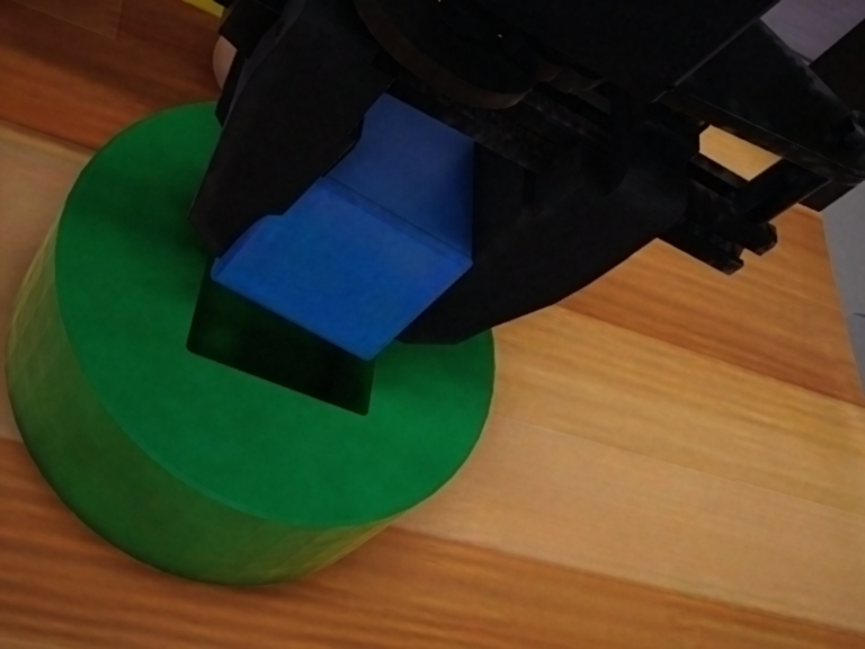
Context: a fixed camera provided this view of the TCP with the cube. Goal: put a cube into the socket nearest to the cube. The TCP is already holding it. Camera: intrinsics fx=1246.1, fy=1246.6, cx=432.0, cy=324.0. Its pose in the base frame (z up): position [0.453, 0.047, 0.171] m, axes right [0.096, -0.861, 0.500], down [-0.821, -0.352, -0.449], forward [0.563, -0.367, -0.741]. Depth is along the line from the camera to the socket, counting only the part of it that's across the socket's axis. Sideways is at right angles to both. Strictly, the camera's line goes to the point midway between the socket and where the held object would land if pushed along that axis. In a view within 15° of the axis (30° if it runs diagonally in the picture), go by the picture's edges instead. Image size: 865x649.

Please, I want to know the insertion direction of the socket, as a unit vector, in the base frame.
[0.00, 0.00, -1.00]

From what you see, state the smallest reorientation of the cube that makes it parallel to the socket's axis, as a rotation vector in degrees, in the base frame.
[-3, -5, 0]

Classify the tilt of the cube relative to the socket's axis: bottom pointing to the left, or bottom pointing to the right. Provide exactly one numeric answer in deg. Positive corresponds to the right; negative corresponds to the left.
-1

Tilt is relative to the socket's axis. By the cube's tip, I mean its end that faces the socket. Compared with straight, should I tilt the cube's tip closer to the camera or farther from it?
Farther from the camera.

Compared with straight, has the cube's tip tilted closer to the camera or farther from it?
Closer to the camera.

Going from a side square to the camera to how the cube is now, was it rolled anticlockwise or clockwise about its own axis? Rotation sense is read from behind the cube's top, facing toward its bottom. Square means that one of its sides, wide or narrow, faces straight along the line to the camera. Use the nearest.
Anticlockwise

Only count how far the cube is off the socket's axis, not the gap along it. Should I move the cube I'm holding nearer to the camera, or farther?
I should move it nearer.

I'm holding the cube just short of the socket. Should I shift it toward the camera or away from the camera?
I should shift it toward the camera.

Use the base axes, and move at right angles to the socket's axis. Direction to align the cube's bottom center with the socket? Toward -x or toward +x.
-x

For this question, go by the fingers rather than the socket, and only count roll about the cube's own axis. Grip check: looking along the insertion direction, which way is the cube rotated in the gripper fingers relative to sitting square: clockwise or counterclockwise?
Clockwise

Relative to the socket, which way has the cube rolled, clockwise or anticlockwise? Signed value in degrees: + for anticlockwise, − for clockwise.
-6

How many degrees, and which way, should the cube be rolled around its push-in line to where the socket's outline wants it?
6° counterclockwise.

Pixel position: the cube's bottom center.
(308, 253)

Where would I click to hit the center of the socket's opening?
(295, 297)

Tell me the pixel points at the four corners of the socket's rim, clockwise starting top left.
(226, 182), (391, 252), (367, 417), (184, 350)

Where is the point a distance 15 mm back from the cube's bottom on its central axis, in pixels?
(356, 200)

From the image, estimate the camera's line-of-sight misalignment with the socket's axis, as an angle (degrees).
39°

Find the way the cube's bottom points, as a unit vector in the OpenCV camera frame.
[-0.56, 0.50, 0.66]

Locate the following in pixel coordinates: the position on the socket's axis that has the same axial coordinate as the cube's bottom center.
(311, 280)

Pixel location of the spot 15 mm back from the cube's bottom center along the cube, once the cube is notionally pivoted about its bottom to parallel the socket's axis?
(350, 205)

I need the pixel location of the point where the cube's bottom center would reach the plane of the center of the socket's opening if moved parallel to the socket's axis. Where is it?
(292, 271)
